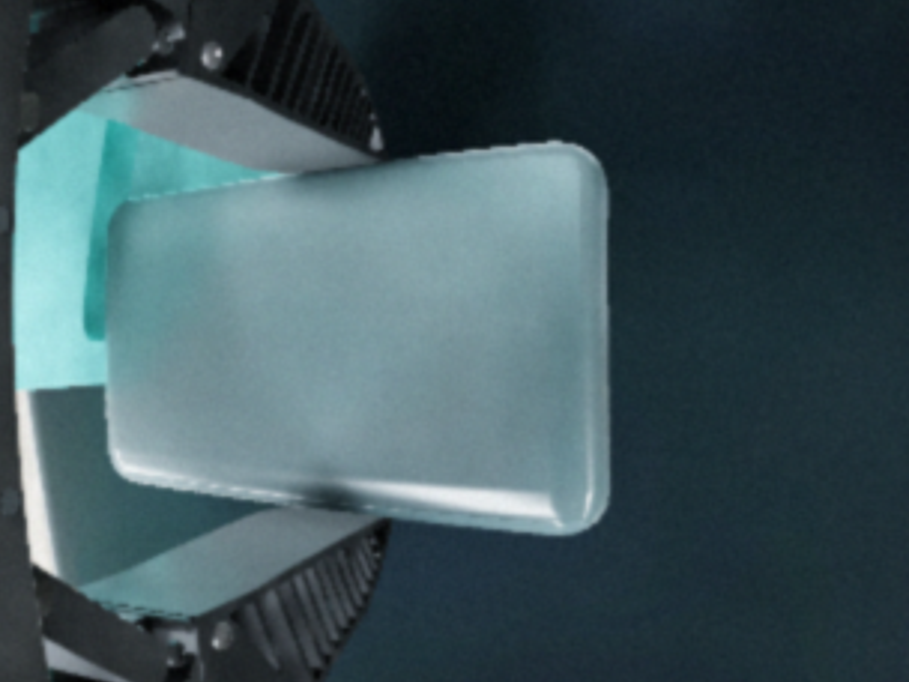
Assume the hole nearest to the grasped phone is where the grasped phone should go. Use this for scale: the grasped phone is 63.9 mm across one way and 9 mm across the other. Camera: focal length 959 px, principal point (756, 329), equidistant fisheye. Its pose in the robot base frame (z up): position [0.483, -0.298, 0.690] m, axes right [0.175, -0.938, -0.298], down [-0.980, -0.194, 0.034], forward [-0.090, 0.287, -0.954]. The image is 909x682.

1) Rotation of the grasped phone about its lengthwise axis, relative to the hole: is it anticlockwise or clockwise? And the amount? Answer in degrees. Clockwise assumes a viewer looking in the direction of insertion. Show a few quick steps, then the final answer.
Across its leading end, its midline runs from (114, 218) to (116, 461)
Matched to the hole, that would run from (112, 217) to (119, 461)
So it's rolled about 2° clockwise
Answer: Clockwise, 2°

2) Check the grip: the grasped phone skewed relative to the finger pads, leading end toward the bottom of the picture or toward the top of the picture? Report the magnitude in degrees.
0°

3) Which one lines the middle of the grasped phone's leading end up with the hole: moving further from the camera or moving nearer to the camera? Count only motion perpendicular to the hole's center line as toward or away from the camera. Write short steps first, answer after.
Leading end at (112, 340), hole at (111, 204)
Gap along the axis ≈ 7.7 mm
Pushed straight in, it lands at (95, 333)
Its miss has a component of 19.1 px further from the camera
Scale that way ≈ 3.25 px/mm
Offset = 19.1 / 3.25 = 5.9 mm
Answer: Nearer

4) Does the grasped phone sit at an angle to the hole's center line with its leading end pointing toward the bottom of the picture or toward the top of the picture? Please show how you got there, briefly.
Leading end at (112, 340)
50 mm back along its center line: (250, 339)
If it were straight, that would be at (246, 390)
The difference has a component of 49.7 px toward the top of the picture
At about 4.97 px/mm, that's 49.7 / 4.97 = 10.0 mm
Its tail end leans asin(10.0 / 50) = 12° that way, so its leading end points toward the bottom of the picture
Answer: Down

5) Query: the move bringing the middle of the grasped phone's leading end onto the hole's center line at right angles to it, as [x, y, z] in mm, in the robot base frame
[30.7, 0.0, -0.9]

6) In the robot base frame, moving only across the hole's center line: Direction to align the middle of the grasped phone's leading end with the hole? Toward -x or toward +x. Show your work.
Move toward the bottom of the picture ≈ -30.2 mm, along [-0.98, 0.00, 0.22]
Move further from the camera ≈ -5.9 mm, along [-0.22, 0.00, -0.98]
x: -30.2 × -0.98 + -5.9 × -0.22 = 30.9 mm
Answer: +x

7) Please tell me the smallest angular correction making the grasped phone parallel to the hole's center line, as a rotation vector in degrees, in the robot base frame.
[-1, 0, -12]

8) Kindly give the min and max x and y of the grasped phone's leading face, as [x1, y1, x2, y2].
[104, 217, 126, 463]

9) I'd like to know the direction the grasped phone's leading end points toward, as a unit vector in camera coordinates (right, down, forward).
[-0.96, 0.01, 0.28]

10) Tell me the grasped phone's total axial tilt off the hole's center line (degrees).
12°
